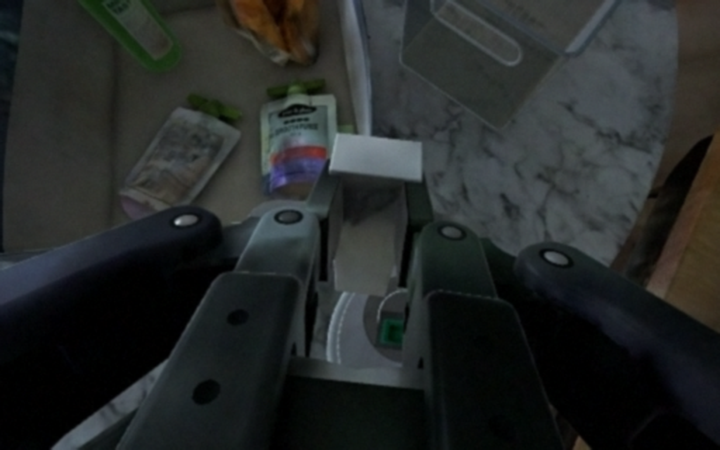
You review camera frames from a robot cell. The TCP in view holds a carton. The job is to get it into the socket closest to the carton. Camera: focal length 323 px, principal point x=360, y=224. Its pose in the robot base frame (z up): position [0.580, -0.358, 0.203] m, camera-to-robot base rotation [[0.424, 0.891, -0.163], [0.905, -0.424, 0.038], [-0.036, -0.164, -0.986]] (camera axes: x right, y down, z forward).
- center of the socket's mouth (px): x=401, y=332
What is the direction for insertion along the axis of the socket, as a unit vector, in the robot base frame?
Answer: [0.46, 0.08, -0.89]
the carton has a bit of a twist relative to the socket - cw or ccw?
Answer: ccw
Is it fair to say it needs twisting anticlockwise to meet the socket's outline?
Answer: No
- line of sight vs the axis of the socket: 18 deg
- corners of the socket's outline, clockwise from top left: x=386, y=320, x=419, y=325, x=416, y=345, x=383, y=340
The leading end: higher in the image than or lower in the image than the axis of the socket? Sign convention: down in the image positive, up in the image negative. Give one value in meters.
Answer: 0.000
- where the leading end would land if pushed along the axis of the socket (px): x=400, y=332
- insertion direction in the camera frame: [0.29, 0.52, 0.80]
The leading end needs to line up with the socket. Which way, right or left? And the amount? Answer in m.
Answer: 0.000 m
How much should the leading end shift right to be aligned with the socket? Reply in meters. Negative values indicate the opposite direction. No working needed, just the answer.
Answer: 0.000
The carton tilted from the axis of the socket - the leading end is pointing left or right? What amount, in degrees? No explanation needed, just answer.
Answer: left, 19 deg
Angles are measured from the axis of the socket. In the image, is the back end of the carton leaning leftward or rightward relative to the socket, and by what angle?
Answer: Rightward, 19°
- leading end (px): x=361, y=280
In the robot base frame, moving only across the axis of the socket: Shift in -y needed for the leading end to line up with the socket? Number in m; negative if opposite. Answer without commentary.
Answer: 0.000
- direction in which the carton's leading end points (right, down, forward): [-0.04, 0.53, 0.85]
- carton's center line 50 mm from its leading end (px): x=367, y=234
